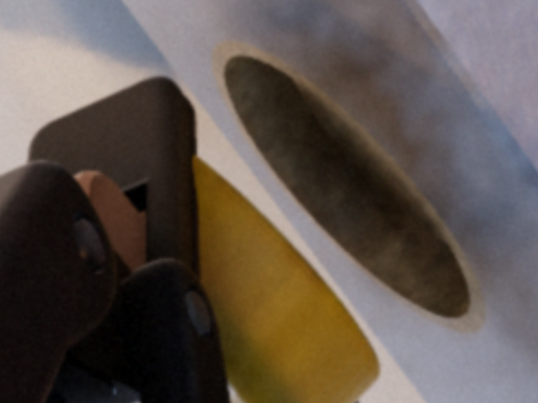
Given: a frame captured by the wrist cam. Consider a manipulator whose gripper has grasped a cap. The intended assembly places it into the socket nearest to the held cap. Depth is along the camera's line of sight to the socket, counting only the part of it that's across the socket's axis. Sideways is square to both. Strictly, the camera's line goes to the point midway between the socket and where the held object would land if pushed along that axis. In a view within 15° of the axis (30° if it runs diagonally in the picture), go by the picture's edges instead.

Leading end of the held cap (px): (266, 250)
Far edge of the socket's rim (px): (309, 214)
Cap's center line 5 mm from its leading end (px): (239, 276)
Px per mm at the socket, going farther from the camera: 2.1
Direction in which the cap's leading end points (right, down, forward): [0.73, -0.64, 0.23]
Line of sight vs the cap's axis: 81 degrees
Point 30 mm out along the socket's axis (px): (163, 350)
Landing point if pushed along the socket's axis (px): (326, 194)

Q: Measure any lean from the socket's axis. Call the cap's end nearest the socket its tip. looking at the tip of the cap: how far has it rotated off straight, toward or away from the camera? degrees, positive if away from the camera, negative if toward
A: -3°

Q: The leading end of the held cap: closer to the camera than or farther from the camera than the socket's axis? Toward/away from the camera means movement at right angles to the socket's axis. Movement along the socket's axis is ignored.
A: Farther

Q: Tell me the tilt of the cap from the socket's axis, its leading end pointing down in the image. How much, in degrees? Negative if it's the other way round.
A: -1

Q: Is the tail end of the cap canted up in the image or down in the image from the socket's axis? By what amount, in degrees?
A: 1 degree down
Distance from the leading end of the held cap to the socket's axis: 7.2 mm
